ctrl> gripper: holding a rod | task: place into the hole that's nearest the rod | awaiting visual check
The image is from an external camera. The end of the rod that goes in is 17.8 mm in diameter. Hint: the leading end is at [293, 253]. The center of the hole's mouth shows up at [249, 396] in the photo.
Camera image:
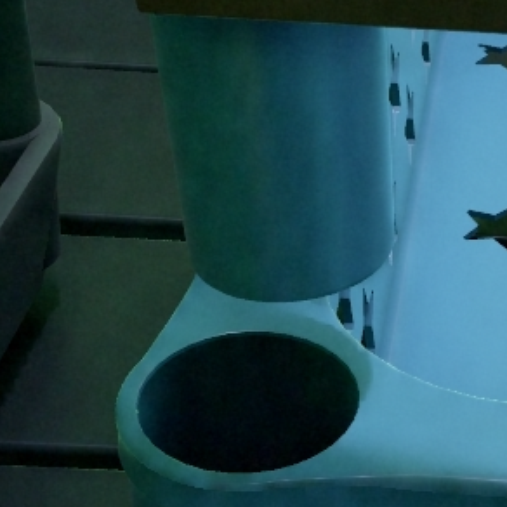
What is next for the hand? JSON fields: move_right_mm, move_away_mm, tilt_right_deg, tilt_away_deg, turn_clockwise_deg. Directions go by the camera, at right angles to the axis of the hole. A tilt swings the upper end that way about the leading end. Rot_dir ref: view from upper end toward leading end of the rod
{"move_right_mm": -4.1, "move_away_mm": -1.9, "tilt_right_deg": 4, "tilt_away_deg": -2, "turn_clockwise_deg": 0}

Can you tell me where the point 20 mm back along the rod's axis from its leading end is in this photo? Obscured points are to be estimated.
[272, 43]

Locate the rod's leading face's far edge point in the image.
[291, 202]

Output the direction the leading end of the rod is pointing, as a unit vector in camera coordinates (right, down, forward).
[0.00, 0.87, 0.50]

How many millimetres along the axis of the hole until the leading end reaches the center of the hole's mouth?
14 mm

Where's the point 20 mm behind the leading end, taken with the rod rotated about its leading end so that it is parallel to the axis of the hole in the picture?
[291, 47]

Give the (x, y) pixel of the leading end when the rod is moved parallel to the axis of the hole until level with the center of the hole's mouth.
[295, 381]
